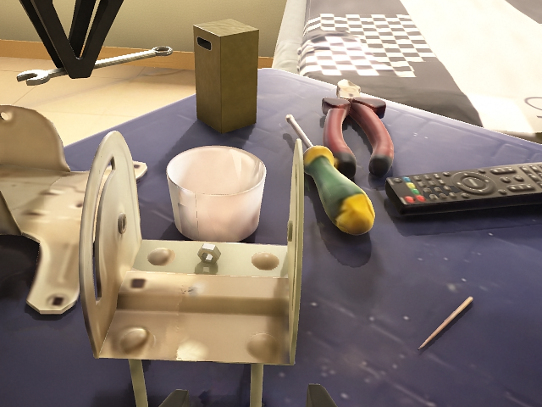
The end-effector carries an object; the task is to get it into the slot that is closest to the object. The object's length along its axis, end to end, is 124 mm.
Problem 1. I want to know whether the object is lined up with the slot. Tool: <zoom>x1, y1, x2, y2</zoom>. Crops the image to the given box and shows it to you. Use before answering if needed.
<zoom>70, 0, 240, 170</zoom>
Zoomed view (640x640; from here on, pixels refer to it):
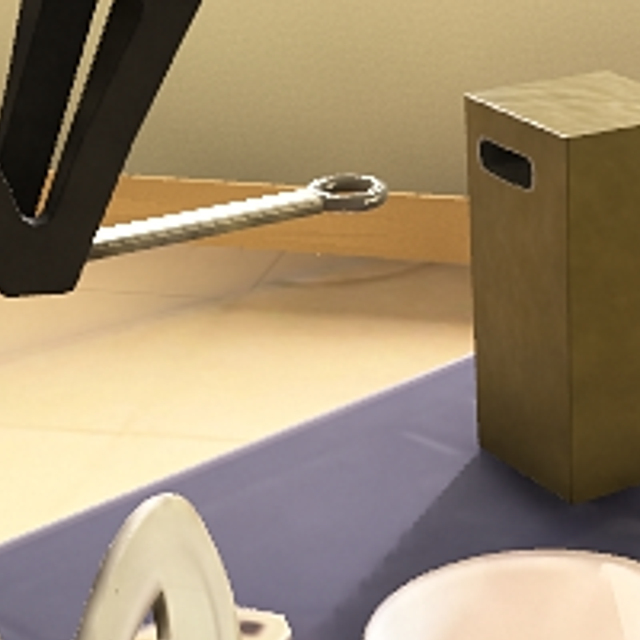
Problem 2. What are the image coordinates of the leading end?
(383, 186)
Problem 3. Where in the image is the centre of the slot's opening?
(505, 164)
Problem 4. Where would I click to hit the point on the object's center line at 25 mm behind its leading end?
(281, 206)
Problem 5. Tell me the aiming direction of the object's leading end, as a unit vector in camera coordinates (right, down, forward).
[0.78, -0.34, 0.52]
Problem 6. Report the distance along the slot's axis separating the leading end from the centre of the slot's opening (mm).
32
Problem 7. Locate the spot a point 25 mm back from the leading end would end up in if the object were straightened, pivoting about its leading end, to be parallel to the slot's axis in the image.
(282, 205)
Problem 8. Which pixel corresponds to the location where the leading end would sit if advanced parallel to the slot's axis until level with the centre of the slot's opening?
(505, 163)
